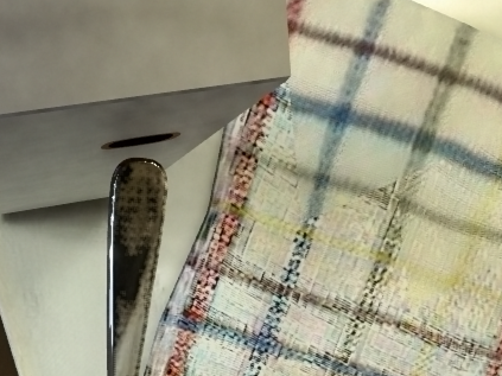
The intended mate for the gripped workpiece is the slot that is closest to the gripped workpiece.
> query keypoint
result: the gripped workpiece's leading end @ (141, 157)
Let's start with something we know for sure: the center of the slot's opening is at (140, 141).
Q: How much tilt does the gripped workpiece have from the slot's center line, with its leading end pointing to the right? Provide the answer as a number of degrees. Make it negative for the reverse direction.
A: 13
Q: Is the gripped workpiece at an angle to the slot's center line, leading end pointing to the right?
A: yes
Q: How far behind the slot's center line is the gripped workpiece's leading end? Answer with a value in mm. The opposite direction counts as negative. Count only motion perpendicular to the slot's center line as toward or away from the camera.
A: 1.7
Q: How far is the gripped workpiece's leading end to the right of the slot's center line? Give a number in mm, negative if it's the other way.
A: -0.3
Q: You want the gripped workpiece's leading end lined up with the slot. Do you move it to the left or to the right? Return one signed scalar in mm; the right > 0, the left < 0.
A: 0.3
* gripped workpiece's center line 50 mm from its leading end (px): (128, 316)
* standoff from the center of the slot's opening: 4.4 mm
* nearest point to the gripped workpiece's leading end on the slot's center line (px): (142, 156)
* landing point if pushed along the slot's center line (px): (140, 142)
